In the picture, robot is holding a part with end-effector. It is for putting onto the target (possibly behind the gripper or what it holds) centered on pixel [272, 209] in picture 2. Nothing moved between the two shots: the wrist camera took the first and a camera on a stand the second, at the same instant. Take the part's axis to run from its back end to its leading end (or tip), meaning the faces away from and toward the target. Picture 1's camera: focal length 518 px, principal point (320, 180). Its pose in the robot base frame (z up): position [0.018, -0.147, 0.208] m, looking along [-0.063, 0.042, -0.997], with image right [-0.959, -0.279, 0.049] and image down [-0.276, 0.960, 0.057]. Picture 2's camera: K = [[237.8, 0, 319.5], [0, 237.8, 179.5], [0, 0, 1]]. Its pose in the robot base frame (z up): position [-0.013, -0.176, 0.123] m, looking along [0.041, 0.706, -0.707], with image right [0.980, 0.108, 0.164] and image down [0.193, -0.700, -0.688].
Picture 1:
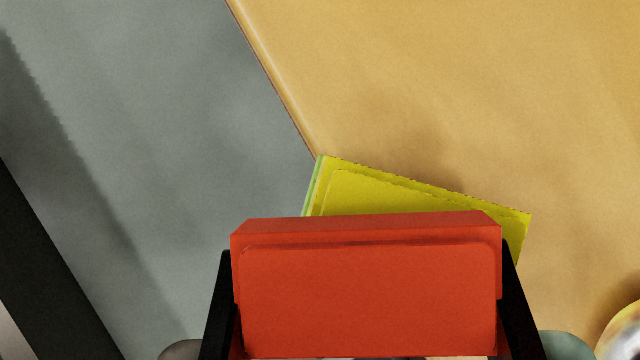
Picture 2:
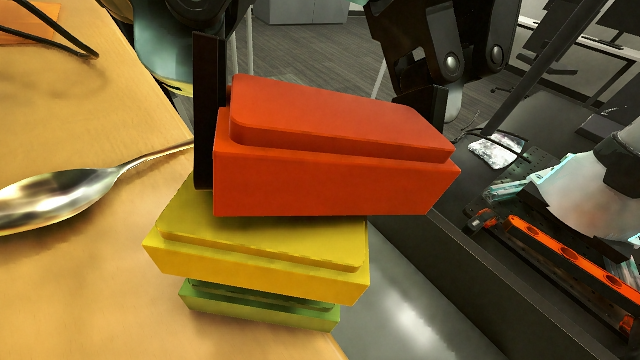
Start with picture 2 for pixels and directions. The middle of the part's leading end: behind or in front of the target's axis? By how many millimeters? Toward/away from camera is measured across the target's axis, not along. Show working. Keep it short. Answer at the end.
Picture 2: leading end at (323, 178), target at (272, 209)
Picture 1: leading end at (364, 270), target at (420, 239)
Let g be the gap along the axis, d the offset away from picture 2's camera, and s the offset to the right in picture 2
s ≈ 14.5 mm
In picture 2 it looks 10.2 mm out along the axis: 0.6 g + 0.79 d - 0.13 s = 10.2
In picture 1 it looks 15.8 mm across the axis (down is positive): 0.92 d + 0.38 s = 15.8
Solving: g = 5.4 mm, d = 11.2 mm
Answer: Behind, 11.2 mm
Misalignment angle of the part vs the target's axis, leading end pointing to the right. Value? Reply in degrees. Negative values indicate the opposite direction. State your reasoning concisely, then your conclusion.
Leading end at (323, 178)
20 mm back along its center line: (344, 124)
If it were straight, that would be at (336, 126)
The difference has a component of 7.8 px to the right
At about 3.66 px/mm, that's 7.8 / 3.66 = 2.1 mm
Its back end leans asin(2.1 / 20) = 6° that way, so its leading end points to the left
Answer: -6
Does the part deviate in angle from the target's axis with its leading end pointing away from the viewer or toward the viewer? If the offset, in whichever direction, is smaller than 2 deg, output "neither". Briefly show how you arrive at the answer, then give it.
If it were straight, the part would be seen about 46° from end-on
It's seen about 52° from end-on
Its back end leans 52 - 46 = 6° away from the viewer, so its leading end points toward the viewer
Answer: Toward
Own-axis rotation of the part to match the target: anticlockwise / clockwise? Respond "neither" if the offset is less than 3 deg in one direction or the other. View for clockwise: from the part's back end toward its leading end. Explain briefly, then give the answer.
Across its leading end, its midline runs from (217, 173) to (402, 182)
Matched to the target, that would run from (225, 151) to (412, 203)
So it's rolled about 19° anticlockwise
Answer: Clockwise
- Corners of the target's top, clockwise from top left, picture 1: (334, 165), (530, 222), (502, 311), (307, 257)
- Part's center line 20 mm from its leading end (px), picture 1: (365, 296)
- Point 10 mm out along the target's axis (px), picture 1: (429, 246)
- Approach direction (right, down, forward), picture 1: [-0.05, -0.06, 1.00]
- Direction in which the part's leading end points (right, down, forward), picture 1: [0.08, -0.13, 0.99]
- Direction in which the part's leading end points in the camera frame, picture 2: [-0.27, 0.74, 0.62]
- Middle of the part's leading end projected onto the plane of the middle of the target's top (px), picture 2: (320, 189)
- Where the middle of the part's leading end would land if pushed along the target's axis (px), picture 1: (361, 266)
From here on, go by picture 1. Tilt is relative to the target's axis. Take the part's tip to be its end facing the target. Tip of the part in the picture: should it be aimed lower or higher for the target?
lower
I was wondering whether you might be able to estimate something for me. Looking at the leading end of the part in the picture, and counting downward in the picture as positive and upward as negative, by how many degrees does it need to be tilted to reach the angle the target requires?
+4°
